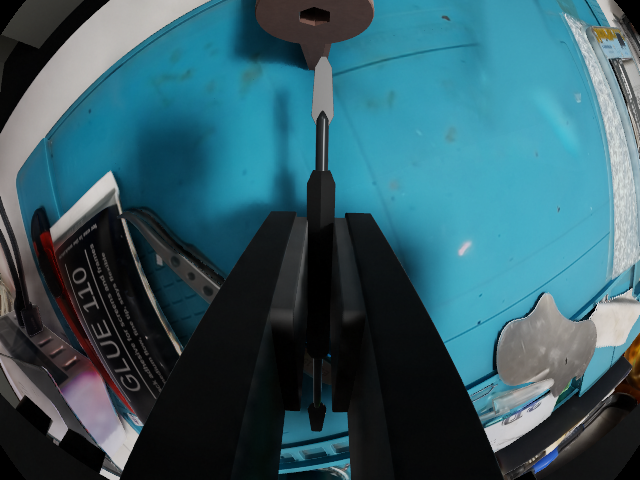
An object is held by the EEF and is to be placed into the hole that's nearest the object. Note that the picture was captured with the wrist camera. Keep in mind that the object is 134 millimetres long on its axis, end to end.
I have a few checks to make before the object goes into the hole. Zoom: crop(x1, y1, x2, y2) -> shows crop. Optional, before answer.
crop(190, 0, 400, 210)
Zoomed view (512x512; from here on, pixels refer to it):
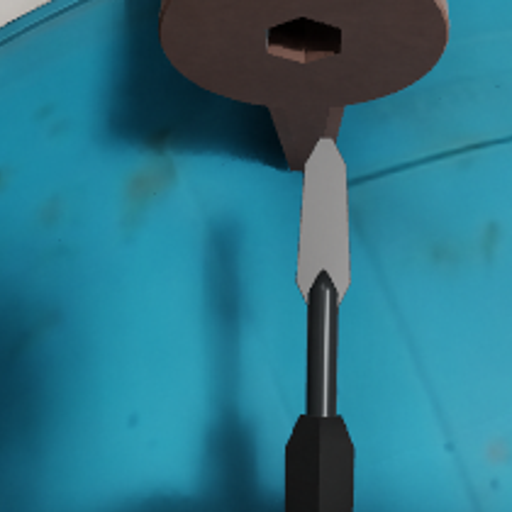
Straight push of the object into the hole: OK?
No. Swing the object's tail end 8 deg towards the camera, pivoting on its leading end. Move the object 2.3 mm left. Then guide it straight in.
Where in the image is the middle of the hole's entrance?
(303, 41)
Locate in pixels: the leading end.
(326, 138)
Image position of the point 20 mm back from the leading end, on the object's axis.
(322, 333)
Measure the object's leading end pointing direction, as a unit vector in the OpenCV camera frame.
[0.02, -0.95, -0.32]
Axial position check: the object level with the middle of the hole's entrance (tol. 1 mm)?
no
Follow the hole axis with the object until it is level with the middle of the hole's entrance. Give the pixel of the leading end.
(326, 43)
